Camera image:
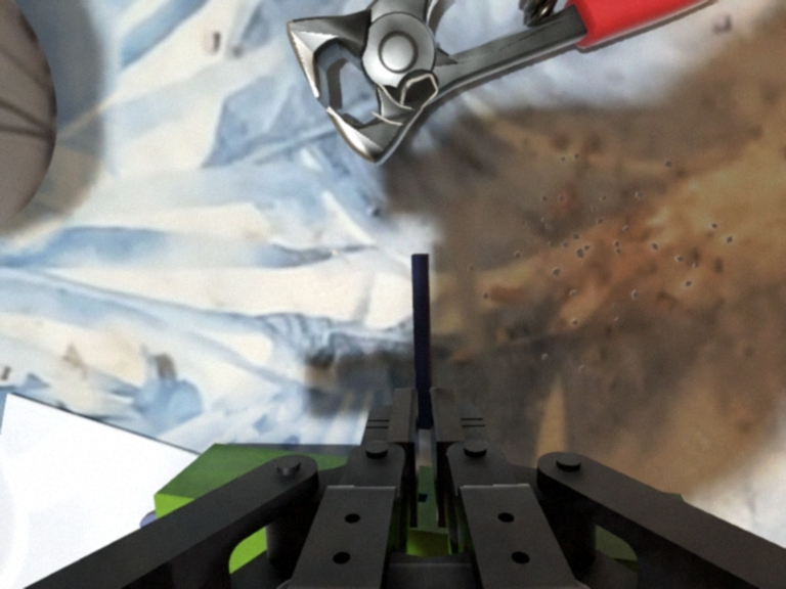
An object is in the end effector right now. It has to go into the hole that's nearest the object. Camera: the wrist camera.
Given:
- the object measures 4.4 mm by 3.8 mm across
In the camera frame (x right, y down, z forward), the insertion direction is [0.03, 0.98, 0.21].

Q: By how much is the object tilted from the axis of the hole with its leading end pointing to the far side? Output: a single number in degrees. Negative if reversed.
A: -1
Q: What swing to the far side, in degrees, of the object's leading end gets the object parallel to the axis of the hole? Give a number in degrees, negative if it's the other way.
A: 1
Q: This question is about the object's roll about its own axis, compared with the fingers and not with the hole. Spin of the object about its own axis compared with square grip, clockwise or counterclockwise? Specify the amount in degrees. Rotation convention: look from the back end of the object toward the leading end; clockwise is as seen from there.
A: Can't tell exactly from this view: probably between 31° clockwise and 2° clockwise. I'd look again from closer, or from another side.
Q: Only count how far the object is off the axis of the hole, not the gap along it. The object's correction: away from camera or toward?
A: Away from the camera.
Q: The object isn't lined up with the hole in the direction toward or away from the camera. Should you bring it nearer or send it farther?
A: Farther
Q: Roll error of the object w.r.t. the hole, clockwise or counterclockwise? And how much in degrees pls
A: Unclear from this view: probably between 13° clockwise and 16° counterclockwise. I'd look again from closer, or from another side.
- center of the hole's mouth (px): [418, 497]
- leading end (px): [424, 427]
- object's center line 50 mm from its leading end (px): [419, 261]
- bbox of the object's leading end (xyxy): [415, 423, 432, 430]
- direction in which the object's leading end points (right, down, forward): [0.04, 0.98, 0.20]
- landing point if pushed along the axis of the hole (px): [425, 502]
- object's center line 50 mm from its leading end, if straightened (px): [421, 261]
